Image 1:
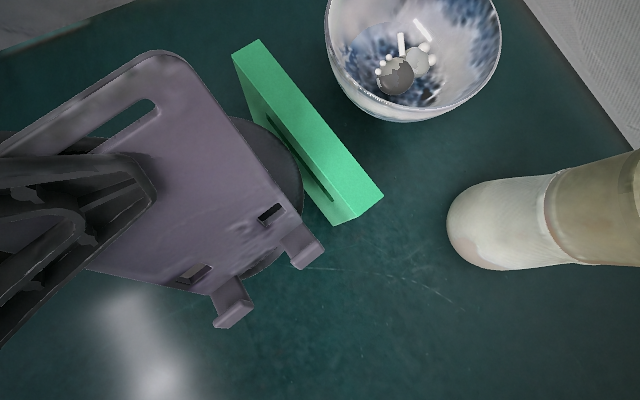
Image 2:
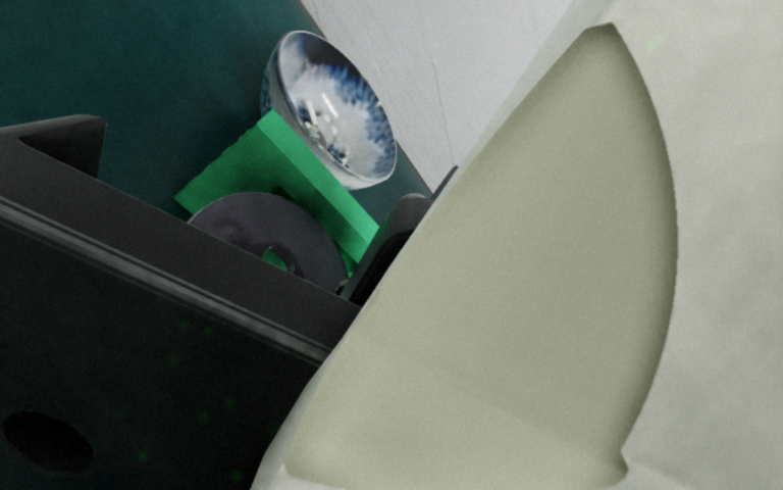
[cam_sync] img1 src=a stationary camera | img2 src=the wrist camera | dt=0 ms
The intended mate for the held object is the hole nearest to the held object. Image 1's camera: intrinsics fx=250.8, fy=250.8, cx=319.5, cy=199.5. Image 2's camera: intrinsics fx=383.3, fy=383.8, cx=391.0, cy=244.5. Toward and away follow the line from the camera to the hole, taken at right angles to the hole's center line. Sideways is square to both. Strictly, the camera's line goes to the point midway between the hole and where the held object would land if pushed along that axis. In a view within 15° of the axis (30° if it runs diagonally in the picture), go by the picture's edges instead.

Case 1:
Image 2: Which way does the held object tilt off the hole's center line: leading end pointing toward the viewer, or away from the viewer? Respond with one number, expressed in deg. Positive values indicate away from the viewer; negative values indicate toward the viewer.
-4
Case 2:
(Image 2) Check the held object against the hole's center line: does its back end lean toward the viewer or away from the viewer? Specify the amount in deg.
4° away
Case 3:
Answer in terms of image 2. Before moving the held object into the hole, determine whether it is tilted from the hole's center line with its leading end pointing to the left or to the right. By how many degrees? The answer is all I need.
1° right
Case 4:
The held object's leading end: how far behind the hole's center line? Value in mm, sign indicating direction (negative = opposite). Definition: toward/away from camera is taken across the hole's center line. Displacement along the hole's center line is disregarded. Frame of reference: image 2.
-8.3
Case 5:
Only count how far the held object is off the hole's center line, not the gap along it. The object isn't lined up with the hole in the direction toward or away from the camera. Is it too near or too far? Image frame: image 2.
Too near
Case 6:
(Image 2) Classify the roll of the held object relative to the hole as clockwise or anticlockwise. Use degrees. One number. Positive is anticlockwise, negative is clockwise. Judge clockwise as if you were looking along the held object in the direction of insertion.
-1
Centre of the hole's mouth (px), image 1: [299, 157]
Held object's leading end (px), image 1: [287, 148]
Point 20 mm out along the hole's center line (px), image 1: [269, 178]
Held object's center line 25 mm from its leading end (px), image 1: [249, 176]
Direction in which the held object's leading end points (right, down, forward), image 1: [0.78, -0.61, 0.11]
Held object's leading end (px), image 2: [315, 223]
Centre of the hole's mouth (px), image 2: [316, 232]
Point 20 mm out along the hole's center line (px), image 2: [303, 258]
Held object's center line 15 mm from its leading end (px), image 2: [303, 243]
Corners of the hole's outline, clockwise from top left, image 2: [266, 193], [278, 184], [361, 267], [348, 273]
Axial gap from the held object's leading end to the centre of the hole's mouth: 3.2 mm
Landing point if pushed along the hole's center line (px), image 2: [317, 219]
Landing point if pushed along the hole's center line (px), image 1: [292, 145]
